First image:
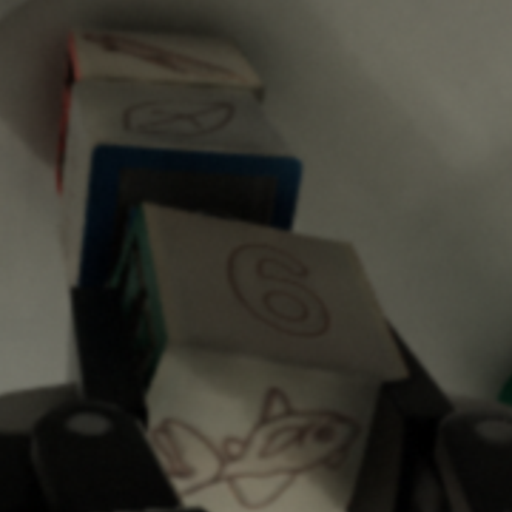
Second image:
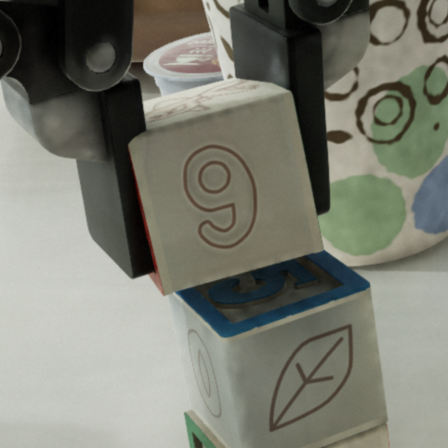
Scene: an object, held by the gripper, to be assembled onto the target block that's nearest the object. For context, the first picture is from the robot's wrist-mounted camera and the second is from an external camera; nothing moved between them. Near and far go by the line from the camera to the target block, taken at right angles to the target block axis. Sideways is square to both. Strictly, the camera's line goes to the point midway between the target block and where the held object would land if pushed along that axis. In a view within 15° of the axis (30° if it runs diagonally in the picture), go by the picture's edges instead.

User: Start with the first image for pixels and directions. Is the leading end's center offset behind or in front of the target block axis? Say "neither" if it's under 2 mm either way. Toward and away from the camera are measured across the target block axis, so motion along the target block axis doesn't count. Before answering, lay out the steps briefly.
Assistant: The first image: leading end at (211, 303), target block at (185, 246)
The second image: leading end at (225, 254), target block at (263, 279)
Let g be the gap along the axis, d the offset away from the first image's camera, and s the offset to the right in the first image
s ≈ 0.6 mm
In the first image it looks 8.9 mm out along the axis: 0.47 g + 0.88 d = 8.9
In the second image it looks 5.8 mm out along the axis: 0.89 g + 0.3 d - 0.33 s = 5.8
Solving: g = 4.1 mm, d = 7.9 mm
=> behind

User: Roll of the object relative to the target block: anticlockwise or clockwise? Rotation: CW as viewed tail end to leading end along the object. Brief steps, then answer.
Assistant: Across its leading end, its midline runs from (110, 285) to (311, 322)
Matched to the target block, that would run from (107, 297) to (315, 310)
So it's rolled about 8° clockwise
=> clockwise

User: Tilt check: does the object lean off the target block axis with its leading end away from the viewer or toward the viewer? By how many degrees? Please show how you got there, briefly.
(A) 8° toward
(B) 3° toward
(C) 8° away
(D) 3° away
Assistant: If it were straight, the object would be seen about 31° from end-on
It's seen about 39° from end-on
Its tail end leans 39 - 31 = 8° away from the viewer, so its leading end points toward the viewer
=> A

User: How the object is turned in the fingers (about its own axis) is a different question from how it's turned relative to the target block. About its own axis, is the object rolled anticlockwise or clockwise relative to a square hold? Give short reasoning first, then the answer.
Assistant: Across its leading end, its midline runs from (110, 285) to (311, 322)
Square in the fingers, that would run from (106, 302) to (317, 305)
So it's rolled about 12° clockwise
=> clockwise

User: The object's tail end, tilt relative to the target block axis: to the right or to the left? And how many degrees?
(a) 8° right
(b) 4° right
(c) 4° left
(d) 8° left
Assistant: c

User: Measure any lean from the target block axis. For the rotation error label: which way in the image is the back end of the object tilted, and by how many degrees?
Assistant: Left, 4°

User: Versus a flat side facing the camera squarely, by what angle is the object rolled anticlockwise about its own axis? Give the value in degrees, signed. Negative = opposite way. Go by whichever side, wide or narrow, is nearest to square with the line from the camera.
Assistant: -30
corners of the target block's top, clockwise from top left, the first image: (92, 144), (307, 158), (272, 341), (70, 329)
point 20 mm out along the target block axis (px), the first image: (211, 315)
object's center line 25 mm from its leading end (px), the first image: (243, 427)
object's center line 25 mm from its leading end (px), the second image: (196, 126)
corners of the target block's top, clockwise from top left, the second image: (160, 276), (300, 230), (374, 283), (221, 336)
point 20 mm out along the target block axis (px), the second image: (248, 181)
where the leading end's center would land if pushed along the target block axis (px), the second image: (228, 273)
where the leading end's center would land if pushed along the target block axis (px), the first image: (206, 290)
